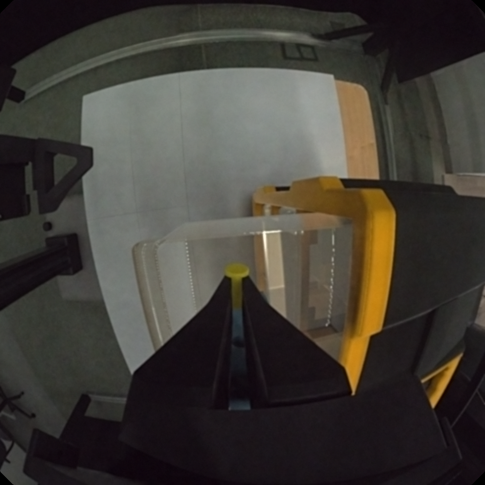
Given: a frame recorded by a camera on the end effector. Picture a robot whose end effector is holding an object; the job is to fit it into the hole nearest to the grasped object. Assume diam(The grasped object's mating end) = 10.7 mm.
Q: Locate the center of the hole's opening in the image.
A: (241, 341)
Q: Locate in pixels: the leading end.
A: (235, 307)
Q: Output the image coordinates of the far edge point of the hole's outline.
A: (241, 335)
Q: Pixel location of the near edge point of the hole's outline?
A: (242, 347)
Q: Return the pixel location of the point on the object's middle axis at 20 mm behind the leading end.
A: (236, 275)
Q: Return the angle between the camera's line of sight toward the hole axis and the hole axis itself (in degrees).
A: 54 degrees
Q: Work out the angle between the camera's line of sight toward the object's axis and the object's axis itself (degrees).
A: 52 degrees
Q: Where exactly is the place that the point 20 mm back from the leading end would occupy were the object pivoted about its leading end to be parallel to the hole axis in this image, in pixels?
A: (233, 272)
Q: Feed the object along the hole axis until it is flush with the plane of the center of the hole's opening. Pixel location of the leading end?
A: (237, 339)
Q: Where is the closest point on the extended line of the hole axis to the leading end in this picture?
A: (240, 308)
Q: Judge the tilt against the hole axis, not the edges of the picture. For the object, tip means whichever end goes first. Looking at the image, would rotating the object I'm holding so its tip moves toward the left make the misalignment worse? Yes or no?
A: Yes
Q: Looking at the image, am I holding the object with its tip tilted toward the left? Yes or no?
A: Yes
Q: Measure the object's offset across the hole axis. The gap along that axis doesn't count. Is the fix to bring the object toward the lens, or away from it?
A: Toward the lens, 1.6 mm.
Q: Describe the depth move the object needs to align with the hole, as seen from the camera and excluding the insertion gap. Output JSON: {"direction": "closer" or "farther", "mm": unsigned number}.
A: {"direction": "closer", "mm": 1.6}
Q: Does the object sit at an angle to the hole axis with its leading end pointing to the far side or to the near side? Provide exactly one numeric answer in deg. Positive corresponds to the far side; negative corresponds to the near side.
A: 10
